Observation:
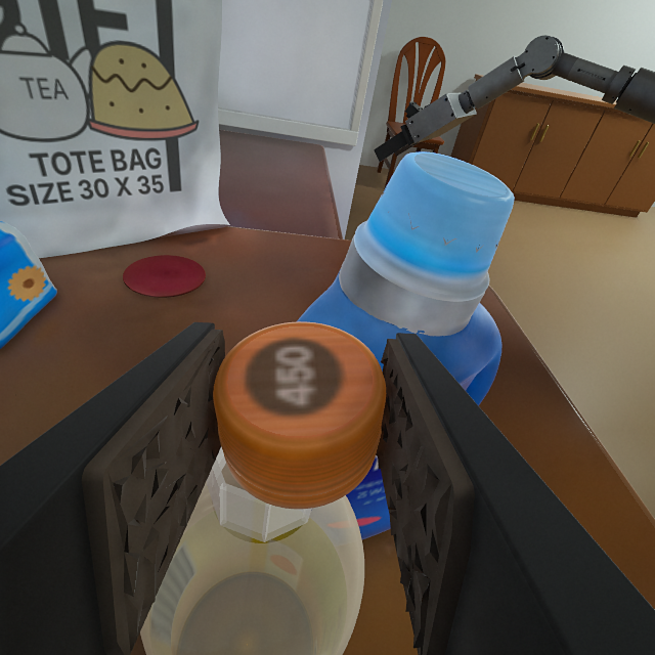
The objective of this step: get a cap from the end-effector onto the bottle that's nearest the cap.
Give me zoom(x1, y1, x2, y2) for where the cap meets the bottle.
zoom(160, 290, 450, 580)
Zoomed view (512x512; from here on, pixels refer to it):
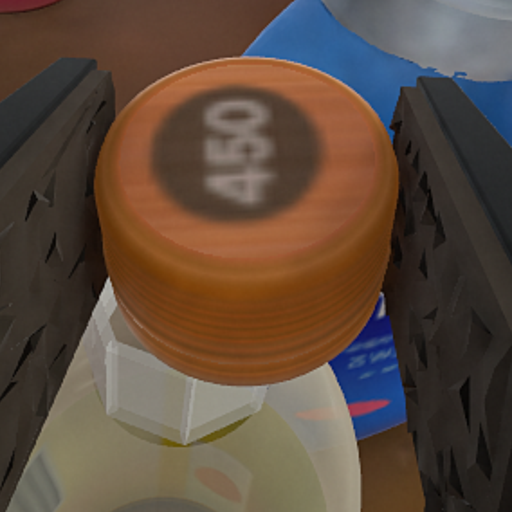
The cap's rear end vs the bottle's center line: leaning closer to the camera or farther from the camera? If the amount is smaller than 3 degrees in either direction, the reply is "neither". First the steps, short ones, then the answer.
If it were straight, the cap would be seen about 37° from end-on
It's seen about 33° from end-on
Its rear end leans 37 - 33 = 4° closer to the camera, so its leading end points farther from the camera
Answer: closer
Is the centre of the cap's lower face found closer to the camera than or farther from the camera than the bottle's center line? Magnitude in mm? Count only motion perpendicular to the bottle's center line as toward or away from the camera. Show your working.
Leading end at (249, 253), bottle at (193, 276)
Gap along the axis ≈ 5.1 mm
Pushed straight on, it lands at (244, 278)
Its miss has a component of 3.9 px farther from the camera
Scale that way ≈ 7.0 px/mm
Offset = 3.9 / 7.0 = 0.6 mm
Answer: farther, 0.6 mm
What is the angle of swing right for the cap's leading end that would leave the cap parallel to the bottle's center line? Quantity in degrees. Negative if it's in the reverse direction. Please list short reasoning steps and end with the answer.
Leading end at (249, 253)
10 mm back along its center line: (248, 202)
If it were straight, that would be at (259, 197)
The difference has a component of 10.3 px left
At about 9.12 px/mm, that's 10.3 / 9.12 = 1.1 mm
Its rear end leans asin(1.1 / 10) = 6° that way, so its leading end points right
Answer: -6
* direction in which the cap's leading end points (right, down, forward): [-0.04, 0.74, 0.67]
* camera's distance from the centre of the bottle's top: 9.1 cm
